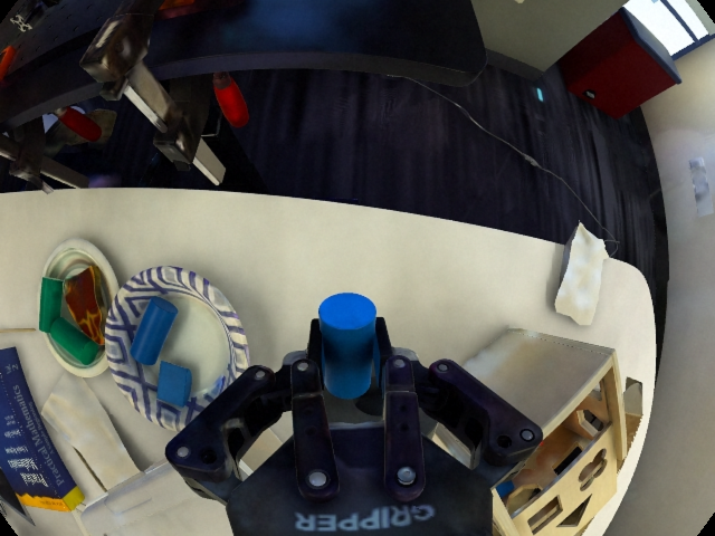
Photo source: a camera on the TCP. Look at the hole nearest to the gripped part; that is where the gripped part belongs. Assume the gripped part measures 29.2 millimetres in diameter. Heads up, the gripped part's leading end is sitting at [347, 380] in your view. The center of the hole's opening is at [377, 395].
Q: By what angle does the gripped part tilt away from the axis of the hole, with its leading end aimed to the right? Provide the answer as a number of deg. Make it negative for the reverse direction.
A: -1
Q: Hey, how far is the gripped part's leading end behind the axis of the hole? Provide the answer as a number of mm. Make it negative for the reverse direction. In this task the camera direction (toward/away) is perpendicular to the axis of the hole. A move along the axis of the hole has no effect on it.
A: -1.4
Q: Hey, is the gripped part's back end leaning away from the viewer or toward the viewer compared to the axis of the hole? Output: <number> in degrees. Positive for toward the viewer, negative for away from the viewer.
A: 5
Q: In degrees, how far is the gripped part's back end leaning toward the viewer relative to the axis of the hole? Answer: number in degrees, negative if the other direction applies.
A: 5
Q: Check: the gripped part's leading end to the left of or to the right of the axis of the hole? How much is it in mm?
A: left, 20.0 mm
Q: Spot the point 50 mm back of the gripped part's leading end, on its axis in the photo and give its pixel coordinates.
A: [347, 323]
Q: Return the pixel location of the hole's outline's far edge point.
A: [377, 376]
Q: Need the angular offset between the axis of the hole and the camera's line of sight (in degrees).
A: 39°
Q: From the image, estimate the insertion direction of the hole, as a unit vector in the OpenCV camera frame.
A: [0.00, 0.89, 0.46]
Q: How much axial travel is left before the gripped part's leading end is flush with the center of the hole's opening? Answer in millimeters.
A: 16.5 mm
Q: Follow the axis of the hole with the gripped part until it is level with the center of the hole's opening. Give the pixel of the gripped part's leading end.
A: [348, 396]
